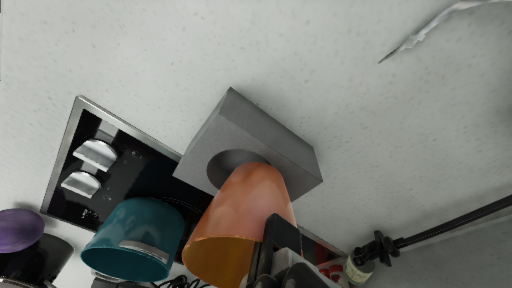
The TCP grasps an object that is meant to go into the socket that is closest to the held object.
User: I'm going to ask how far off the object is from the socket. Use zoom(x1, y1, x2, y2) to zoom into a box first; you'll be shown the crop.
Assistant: zoom(150, 48, 390, 288)
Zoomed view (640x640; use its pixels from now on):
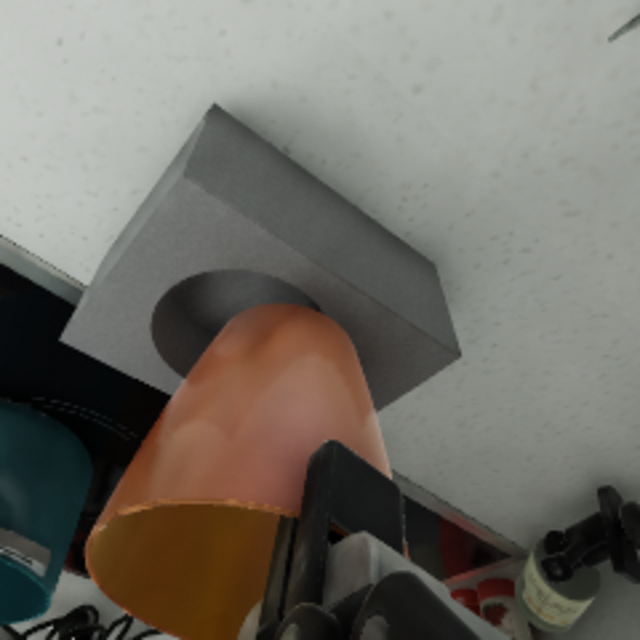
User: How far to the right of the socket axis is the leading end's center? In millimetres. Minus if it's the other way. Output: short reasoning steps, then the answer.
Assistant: Leading end at (286, 355), socket at (240, 339)
Gap along the axis ≈ 2.5 mm
Pushed straight in, it lands at (286, 349)
Its miss has a component of 46.9 px to the right
Scale that way ≈ 2.75 px/mm
Offset = 46.9 / 2.75 = 17.1 mm
Final answer: 17.1
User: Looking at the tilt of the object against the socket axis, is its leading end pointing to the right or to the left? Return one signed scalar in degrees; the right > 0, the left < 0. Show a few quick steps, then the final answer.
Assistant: Leading end at (286, 355)
50 mm back along its center line: (264, 482)
If it were straight, that would be at (278, 487)
The difference has a component of 13.8 px to the left
At about 3.52 px/mm, that's 13.8 / 3.52 = 3.9 mm
Its back end leans asin(3.9 / 50) = 4° that way, so its leading end points to the right
Final answer: 4
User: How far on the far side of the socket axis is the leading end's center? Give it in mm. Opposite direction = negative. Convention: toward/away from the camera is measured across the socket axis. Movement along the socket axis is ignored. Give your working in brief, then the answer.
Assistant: Leading end at (286, 355), socket at (240, 339)
Gap along the axis ≈ 2.5 mm
Pushed straight in, it lands at (286, 349)
Its miss has a component of 4.8 px further from the camera
Scale that way ≈ 1.9 px/mm
Offset = 4.8 / 1.9 = 2.5 mm
Final answer: 2.5
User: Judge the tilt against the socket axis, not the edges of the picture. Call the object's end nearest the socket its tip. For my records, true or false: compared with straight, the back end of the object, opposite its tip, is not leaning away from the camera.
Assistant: True
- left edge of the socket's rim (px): (150, 330)
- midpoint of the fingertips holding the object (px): (345, 477)
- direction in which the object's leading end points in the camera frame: [0.13, -0.57, 0.81]
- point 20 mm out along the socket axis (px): (233, 384)
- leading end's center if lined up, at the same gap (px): (240, 345)
